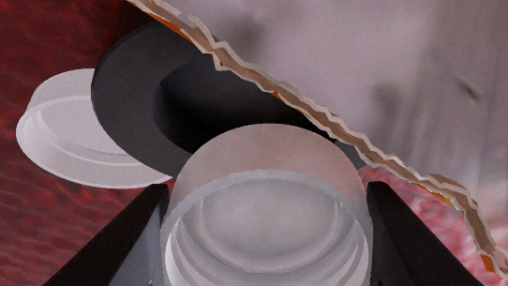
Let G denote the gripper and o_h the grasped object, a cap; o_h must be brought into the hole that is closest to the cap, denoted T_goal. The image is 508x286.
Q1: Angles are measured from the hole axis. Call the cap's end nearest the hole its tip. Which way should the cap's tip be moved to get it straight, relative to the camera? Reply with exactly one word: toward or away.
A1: toward
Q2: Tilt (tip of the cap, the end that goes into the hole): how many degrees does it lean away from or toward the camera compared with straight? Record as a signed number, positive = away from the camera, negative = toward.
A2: 22°
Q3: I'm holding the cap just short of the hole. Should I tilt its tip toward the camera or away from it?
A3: Toward the camera.
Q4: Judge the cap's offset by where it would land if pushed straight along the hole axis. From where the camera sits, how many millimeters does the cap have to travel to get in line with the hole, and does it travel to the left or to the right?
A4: 4 mm, to the left
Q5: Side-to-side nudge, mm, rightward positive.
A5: -4 mm
